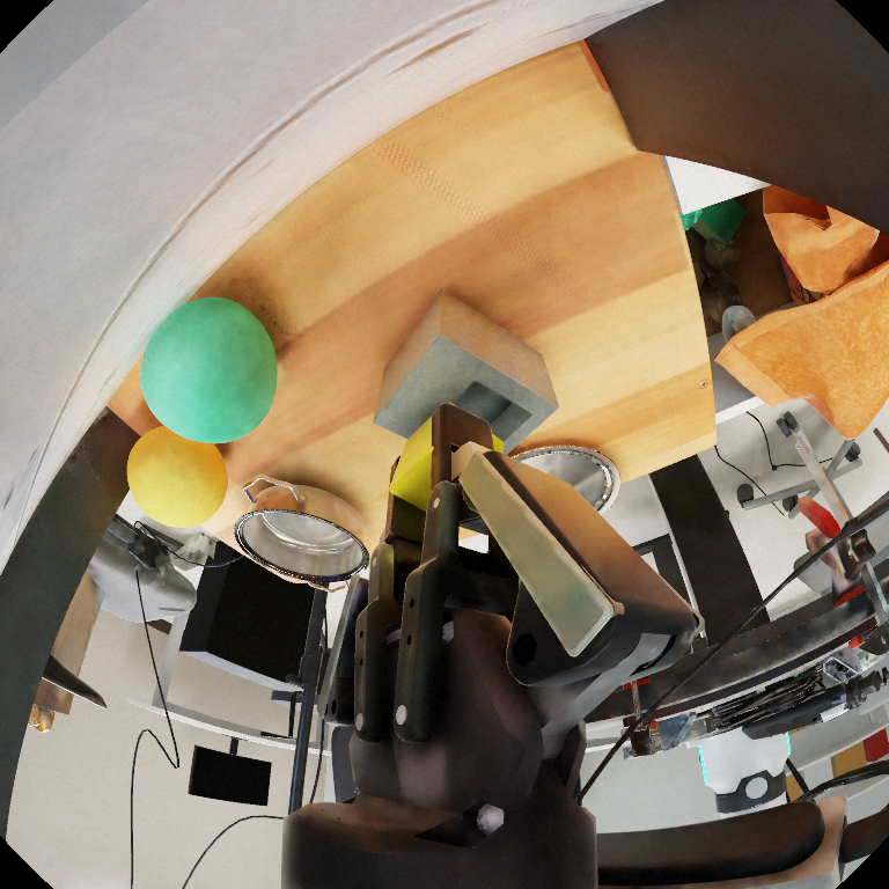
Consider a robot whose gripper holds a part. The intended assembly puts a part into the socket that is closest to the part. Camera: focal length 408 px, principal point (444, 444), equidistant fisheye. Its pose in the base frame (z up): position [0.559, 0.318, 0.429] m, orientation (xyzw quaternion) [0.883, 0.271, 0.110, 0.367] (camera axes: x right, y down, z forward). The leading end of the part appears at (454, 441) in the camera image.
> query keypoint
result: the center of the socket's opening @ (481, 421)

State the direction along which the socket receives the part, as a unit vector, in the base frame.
[0.00, 0.00, -1.00]
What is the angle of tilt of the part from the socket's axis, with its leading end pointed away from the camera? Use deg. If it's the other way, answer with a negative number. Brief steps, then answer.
Leading end at (454, 441)
10 mm back along its center line: (450, 457)
If it were straight, that would be at (454, 459)
The difference has a component of 1.8 px nearer to the camera
At about 1.76 px/mm, that's 1.8 / 1.76 = 1.0 mm
Its tail end leans asin(1.0 / 10) = 6° that way, so its leading end points further from the camera
Answer: +6
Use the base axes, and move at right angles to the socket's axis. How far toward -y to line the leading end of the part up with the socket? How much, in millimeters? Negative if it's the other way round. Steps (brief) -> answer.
Move to the right ≈ 11.9 mm, along [0.78, 0.62, 0.00]
Move further from the camera ≈ -2.8 mm, along [0.62, -0.78, 0.00]
y: 11.9 × 0.62 + -2.8 × -0.78 = 9.6 mm
Answer: -9.6
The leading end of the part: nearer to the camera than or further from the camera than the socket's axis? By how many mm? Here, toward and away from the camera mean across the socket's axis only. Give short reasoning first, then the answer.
Leading end at (454, 441), socket at (481, 421)
Gap along the axis ≈ 8.2 mm
Pushed straight in, it lands at (453, 427)
Its miss has a component of 5.0 px further from the camera
Scale that way ≈ 1.77 px/mm
Offset = 5.0 / 1.77 = 2.8 mm
Answer: 2.8 mm further
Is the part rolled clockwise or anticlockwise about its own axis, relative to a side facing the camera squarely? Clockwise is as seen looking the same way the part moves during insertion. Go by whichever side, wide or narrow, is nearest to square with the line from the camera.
Clockwise
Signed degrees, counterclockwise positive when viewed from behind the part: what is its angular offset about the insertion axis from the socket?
-3
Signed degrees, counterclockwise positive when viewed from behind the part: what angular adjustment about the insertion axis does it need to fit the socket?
+3
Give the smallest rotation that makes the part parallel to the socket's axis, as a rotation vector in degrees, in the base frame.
[-1, 10, 0]
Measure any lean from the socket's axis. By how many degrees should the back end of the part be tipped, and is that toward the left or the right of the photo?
9°, toward the right.
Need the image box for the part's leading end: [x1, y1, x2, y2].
[405, 398, 504, 478]
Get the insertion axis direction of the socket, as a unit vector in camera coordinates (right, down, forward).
[0.00, -0.71, 0.71]
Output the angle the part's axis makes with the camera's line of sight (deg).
40
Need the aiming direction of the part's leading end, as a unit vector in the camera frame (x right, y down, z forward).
[0.16, -0.63, 0.76]
